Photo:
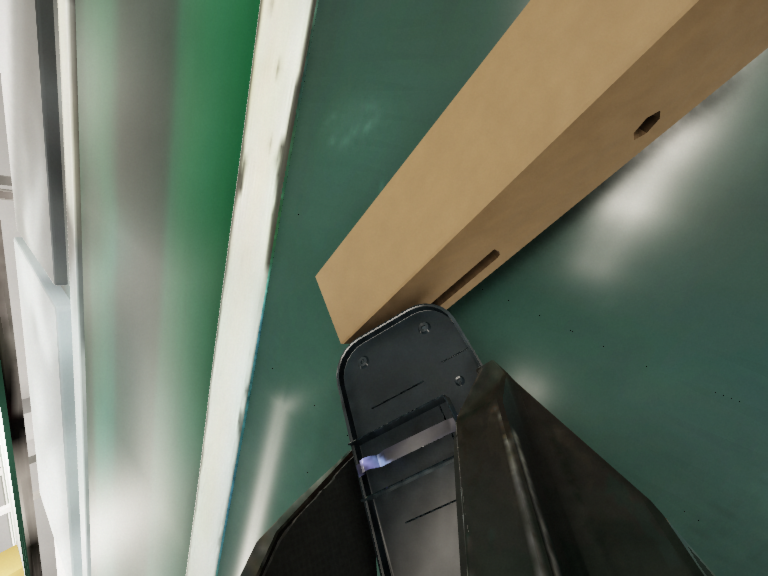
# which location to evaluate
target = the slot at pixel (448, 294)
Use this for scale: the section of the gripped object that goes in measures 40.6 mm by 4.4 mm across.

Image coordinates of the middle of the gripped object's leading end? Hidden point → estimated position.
(384, 325)
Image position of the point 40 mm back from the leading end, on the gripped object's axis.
(438, 461)
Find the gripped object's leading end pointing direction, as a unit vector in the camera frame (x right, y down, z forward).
[-0.31, -0.71, 0.63]
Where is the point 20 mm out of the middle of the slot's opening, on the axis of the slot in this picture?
(481, 344)
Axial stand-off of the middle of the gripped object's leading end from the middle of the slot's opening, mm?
1.8 mm
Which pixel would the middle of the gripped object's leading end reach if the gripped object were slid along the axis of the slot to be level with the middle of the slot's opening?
(382, 320)
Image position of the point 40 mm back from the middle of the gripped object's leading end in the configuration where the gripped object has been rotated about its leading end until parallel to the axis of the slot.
(448, 457)
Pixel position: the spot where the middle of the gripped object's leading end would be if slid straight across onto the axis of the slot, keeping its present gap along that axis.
(450, 298)
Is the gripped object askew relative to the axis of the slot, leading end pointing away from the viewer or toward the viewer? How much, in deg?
away, 10°
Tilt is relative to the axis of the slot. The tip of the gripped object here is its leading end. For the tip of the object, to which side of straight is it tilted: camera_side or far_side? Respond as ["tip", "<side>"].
["tip", "far_side"]
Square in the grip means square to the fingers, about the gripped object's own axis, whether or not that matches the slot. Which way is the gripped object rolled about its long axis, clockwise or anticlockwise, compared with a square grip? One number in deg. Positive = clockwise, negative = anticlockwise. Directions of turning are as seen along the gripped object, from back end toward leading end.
+15
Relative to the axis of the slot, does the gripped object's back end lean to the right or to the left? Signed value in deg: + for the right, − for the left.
-2
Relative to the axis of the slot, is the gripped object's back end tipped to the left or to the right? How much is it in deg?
left, 2°
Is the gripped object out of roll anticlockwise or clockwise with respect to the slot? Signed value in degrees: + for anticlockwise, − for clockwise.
-24
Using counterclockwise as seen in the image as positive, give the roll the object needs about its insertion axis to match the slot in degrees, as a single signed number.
24
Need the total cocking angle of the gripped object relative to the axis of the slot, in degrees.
10°
